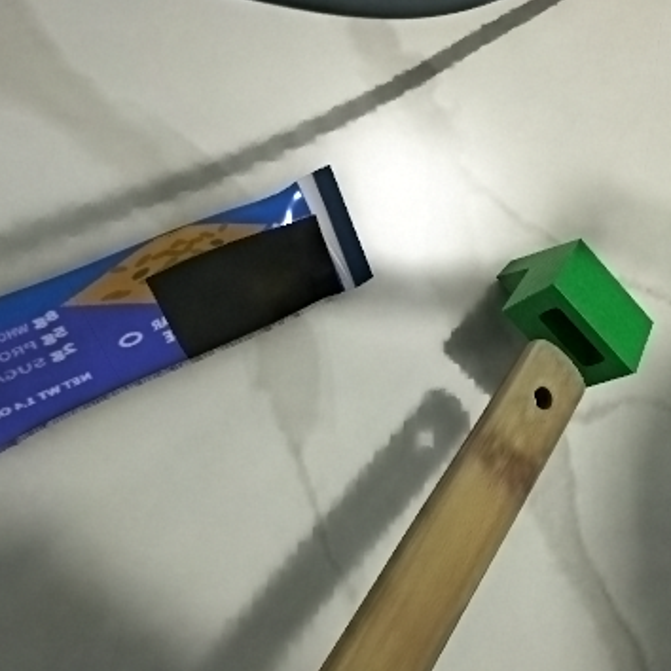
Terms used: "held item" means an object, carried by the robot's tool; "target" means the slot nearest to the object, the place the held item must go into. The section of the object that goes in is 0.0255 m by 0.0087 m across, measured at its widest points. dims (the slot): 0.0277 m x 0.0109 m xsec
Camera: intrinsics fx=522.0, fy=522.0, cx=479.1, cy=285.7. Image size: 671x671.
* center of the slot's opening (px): [571, 338]
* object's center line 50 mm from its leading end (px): [486, 479]
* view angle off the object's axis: 56°
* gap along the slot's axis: 11 mm
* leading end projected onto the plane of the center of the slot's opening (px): [570, 336]

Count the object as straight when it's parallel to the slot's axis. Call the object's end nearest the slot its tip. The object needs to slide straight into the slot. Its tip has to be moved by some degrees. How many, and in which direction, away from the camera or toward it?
5 degrees, away from the camera.

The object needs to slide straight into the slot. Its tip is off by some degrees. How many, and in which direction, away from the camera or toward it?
5 degrees, toward the camera.

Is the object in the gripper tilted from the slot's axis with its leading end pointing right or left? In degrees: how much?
right, 3°

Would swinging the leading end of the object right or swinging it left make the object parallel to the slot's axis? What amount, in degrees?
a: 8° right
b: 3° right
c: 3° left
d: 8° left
c
